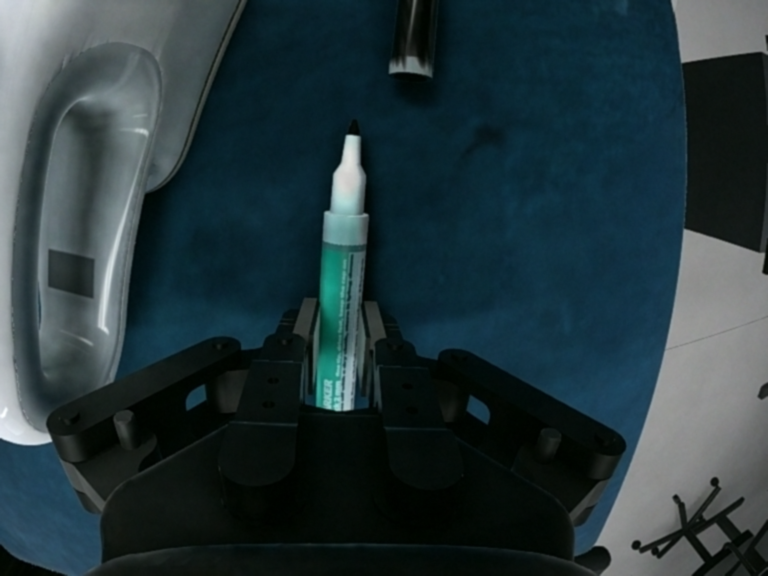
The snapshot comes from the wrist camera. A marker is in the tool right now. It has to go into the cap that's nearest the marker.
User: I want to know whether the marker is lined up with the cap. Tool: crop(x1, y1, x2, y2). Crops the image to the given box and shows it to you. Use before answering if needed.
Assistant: crop(270, 30, 470, 230)
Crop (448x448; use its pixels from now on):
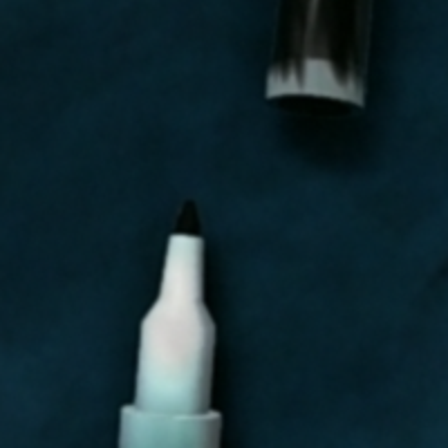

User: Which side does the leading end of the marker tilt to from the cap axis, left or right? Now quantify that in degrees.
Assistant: 0.0°

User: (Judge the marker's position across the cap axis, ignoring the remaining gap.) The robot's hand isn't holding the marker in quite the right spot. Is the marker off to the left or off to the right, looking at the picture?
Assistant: It's off to the left.

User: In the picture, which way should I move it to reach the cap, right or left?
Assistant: right

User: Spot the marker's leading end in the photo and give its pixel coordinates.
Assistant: (190, 200)

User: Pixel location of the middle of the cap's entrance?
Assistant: (314, 107)

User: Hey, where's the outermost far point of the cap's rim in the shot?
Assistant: (311, 115)

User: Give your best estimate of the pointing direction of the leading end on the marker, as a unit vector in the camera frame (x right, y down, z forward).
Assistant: [0.09, -0.95, -0.29]

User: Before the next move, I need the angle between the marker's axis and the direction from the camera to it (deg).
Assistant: 82.9°

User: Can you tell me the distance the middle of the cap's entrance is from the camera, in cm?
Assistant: 14.6 cm

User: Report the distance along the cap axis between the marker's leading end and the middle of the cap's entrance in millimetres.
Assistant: 17.7 mm

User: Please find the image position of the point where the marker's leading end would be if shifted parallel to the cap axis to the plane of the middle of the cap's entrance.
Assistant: (201, 94)
